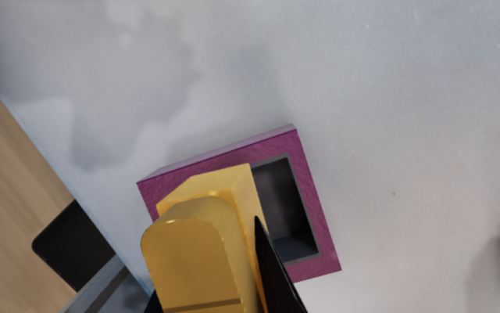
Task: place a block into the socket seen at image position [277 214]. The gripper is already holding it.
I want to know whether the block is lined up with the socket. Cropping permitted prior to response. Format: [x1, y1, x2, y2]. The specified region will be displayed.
[120, 73, 360, 313]
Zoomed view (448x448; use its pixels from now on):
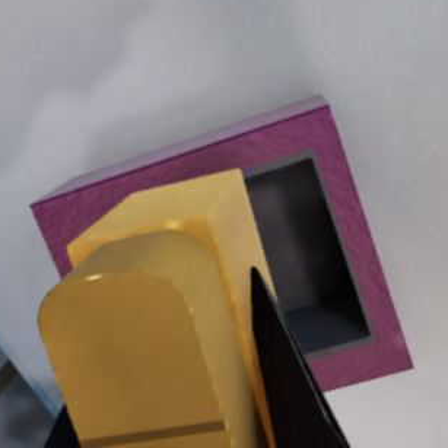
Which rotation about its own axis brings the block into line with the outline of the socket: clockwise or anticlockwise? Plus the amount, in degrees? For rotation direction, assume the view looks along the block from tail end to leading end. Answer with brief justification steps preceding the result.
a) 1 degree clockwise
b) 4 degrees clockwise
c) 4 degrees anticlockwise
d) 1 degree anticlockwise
Across its leading end, its midline runs from (163, 298) to (271, 278)
Matched to the socket, that would run from (165, 302) to (270, 274)
So it's rolled about 4° clockwise
Final answer: c
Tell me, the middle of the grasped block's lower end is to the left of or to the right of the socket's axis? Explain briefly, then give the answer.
Leading end at (216, 288), socket at (293, 263)
Gap along the axis ≈ 32.7 mm
Pushed straight in, it lands at (227, 245)
Its miss has a component of 67.3 px to the left
Scale that way ≈ 3.05 px/mm
Offset = 67.3 / 3.05 = 22.1 mm
Final answer: Left
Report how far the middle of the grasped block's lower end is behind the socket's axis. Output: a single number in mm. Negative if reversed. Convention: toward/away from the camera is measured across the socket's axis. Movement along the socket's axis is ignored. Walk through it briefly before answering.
Leading end at (216, 288), socket at (293, 263)
Gap along the axis ≈ 32.7 mm
Pushed straight in, it lands at (227, 245)
Its miss has a component of 10.8 px toward the viewer
Scale that way ≈ 2.88 px/mm
Offset = 10.8 / 2.88 = 3.8 mm
Final answer: -3.8
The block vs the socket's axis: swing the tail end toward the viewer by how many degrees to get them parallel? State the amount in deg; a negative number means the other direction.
1
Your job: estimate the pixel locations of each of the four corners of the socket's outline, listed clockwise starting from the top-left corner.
(213, 189), (311, 157), (371, 336), (277, 362)
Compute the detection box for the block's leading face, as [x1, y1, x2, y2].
[130, 167, 300, 397]
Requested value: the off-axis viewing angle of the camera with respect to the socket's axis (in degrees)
22 degrees
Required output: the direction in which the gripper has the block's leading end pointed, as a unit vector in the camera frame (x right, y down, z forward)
[0.15, -0.21, 0.97]
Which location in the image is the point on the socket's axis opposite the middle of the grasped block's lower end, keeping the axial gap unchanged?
(296, 310)
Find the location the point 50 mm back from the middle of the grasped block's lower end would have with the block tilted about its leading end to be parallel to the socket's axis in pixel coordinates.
(184, 406)
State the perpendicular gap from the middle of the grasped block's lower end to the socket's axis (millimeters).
22.4 mm
